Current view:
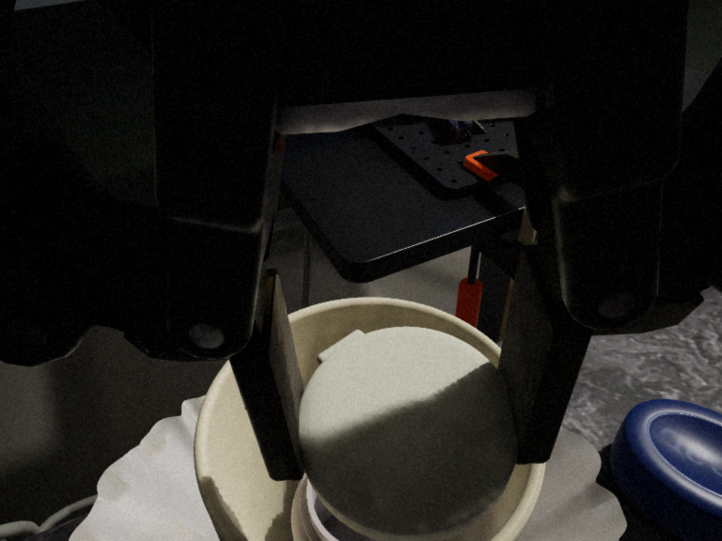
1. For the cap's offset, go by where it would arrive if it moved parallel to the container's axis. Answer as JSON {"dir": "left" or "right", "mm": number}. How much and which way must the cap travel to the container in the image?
{"dir": "left", "mm": 8.4}

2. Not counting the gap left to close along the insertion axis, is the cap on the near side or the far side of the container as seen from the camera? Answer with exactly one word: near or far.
near

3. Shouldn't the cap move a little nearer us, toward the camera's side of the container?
No

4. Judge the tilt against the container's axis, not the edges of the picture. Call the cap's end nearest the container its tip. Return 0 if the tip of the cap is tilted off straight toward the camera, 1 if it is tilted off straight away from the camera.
1

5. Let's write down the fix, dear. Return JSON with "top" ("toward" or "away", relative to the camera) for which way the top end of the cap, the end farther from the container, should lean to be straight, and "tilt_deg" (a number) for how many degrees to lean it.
{"top": "away", "tilt_deg": 7}

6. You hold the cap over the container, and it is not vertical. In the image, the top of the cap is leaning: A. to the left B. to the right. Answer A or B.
A
